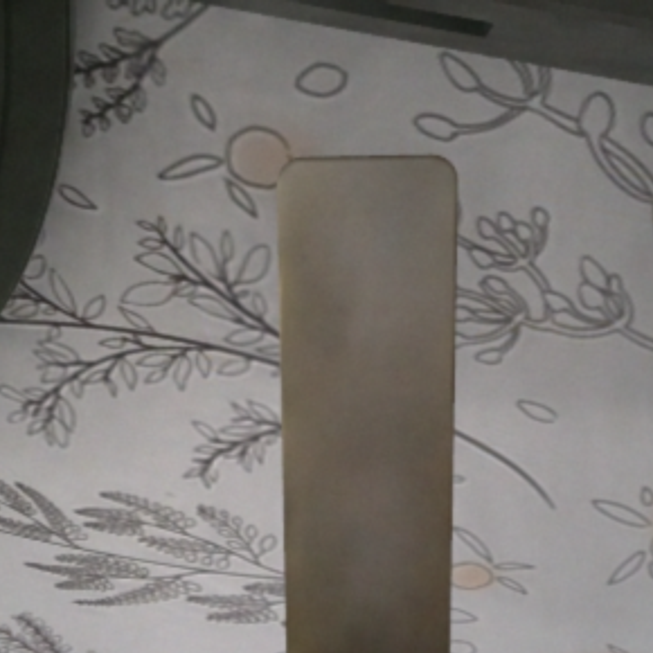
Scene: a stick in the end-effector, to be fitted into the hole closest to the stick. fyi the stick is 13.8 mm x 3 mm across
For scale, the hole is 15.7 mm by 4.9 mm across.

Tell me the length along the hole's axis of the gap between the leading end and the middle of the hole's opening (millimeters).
9.9
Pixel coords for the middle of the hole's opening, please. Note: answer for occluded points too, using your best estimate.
[382, 10]
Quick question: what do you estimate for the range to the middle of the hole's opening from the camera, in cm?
7.5 cm
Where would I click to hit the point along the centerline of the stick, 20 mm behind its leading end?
[366, 413]
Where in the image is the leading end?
[366, 156]
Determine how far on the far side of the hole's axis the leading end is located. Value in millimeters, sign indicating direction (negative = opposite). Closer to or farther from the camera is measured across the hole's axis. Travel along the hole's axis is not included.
2.7
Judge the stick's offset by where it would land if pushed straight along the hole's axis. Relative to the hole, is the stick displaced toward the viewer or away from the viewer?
Away from the viewer
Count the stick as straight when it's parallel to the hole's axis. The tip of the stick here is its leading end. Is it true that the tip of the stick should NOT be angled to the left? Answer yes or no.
yes
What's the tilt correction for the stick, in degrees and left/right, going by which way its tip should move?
11° right
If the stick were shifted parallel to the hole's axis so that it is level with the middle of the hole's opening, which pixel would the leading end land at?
[392, 21]
